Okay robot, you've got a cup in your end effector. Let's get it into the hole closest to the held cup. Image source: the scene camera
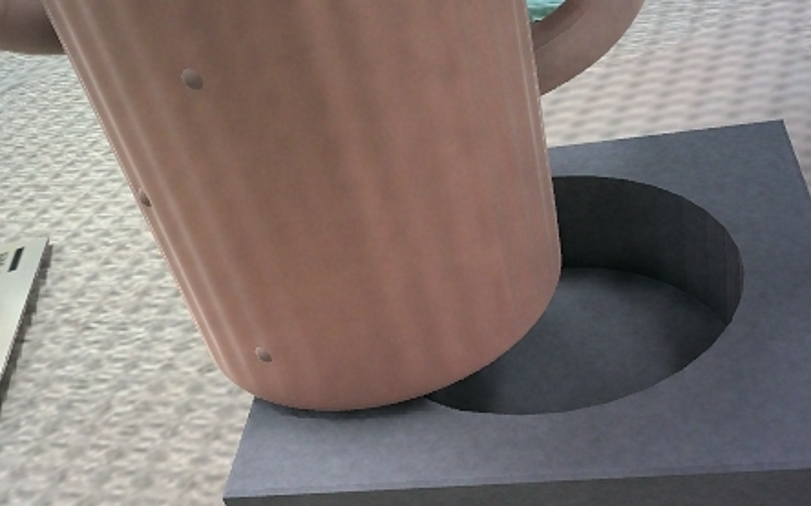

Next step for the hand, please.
Move the cup 31.8 mm right and 6.5 mm closer to the camera. Then push it straight in.

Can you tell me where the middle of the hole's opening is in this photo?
(539, 279)

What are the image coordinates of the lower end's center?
(381, 288)

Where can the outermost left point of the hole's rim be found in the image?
(351, 318)

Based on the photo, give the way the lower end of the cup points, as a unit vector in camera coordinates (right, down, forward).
[0.23, 0.79, 0.57]

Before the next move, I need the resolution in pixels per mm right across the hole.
5.0

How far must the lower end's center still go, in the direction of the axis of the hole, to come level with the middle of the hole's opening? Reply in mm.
1.1 mm

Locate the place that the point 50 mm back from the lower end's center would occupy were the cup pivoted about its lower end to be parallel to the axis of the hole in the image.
(323, 68)
